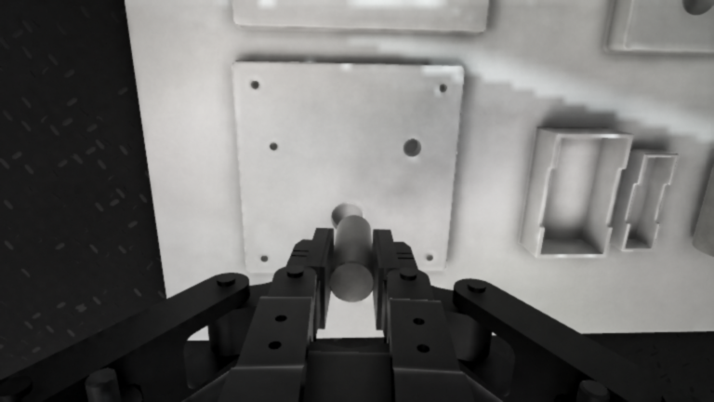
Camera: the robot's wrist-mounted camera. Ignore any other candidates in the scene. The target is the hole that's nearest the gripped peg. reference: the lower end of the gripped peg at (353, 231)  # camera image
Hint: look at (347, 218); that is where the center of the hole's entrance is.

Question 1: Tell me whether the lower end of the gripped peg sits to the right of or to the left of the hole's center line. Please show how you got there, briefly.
Leading end at (353, 231), hole at (347, 218)
Gap along the axis ≈ 25.5 mm
Pushed straight in, it lands at (351, 213)
Its miss has a component of 4.4 px right
Scale that way ≈ 1.89 px/mm
Offset = 4.4 / 1.89 = 2.3 mm
So: Right
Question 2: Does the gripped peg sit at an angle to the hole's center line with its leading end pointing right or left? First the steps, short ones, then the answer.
Leading end at (353, 231)
30 mm back along its center line: (352, 258)
If it were straight, that would be at (357, 259)
The difference has a component of 4.6 px left
At about 2.52 px/mm, that's 4.6 / 2.52 = 1.8 mm
Its tail end leans asin(1.8 / 30) = 3° that way, so its leading end points right
So: Right
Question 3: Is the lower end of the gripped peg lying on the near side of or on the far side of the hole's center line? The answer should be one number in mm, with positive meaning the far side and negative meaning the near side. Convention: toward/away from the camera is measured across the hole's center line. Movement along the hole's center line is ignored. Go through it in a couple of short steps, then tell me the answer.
Leading end at (353, 231), hole at (347, 218)
Gap along the axis ≈ 25.5 mm
Pushed straight in, it lands at (351, 213)
Its miss has a component of 4.6 px to the near side
Scale that way ≈ 1.78 px/mm
Offset = 4.6 / 1.78 = 2.6 mm
So: -2.6
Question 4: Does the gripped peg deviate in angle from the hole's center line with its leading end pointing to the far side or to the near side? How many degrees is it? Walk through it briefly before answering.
If it were straight, the gripped peg would be seen about 22° from end-on
It's seen about 21° from end-on
Its tail end leans 22 - 21 = 1° to the near side, so its leading end points to the far side
So: 1 degree to the far side
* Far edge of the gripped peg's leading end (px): (355, 247)
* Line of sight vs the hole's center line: 20 degrees
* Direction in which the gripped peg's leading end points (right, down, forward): [0.01, -0.29, 0.96]
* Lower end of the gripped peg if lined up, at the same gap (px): (349, 236)
